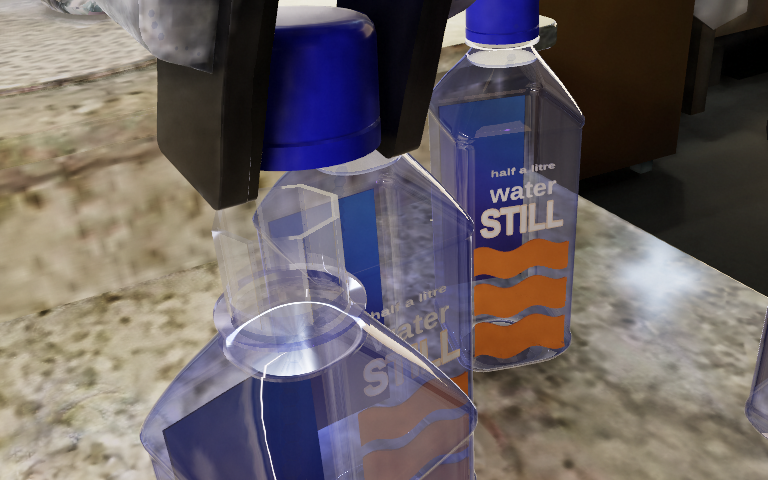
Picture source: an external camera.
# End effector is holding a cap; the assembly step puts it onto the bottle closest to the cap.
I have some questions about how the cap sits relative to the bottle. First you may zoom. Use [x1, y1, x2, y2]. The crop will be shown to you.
[20, 0, 450, 430]
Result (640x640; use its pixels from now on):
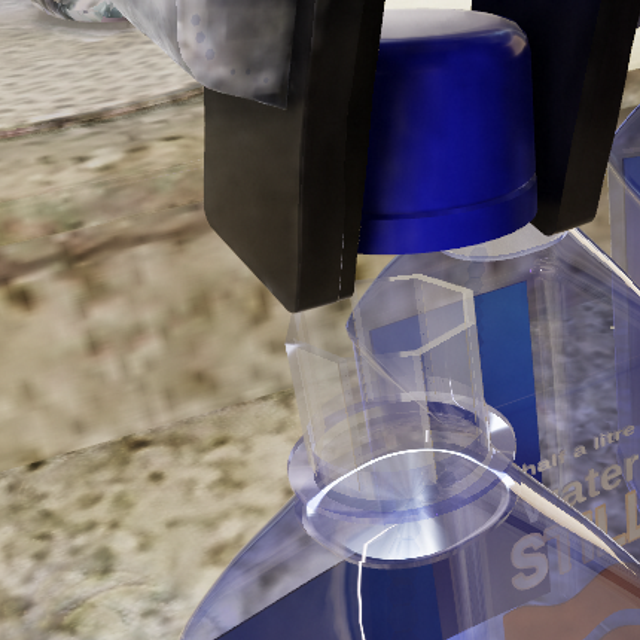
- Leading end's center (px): [408, 212]
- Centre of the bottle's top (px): [382, 315]
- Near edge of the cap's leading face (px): [417, 253]
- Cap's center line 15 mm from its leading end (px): [399, 88]
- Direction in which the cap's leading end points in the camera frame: [0.02, 0.91, 0.41]
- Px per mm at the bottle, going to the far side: 3.3
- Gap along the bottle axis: 16 mm
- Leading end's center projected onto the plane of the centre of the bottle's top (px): [423, 325]
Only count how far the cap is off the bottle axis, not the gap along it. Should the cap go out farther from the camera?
Yes
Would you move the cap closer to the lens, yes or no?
No
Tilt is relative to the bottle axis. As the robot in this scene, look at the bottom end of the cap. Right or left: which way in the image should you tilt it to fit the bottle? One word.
right
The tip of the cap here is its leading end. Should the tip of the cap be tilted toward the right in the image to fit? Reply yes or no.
yes
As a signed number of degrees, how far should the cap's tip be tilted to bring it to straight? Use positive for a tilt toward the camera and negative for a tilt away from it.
-4°
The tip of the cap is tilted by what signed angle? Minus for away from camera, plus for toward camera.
+4°
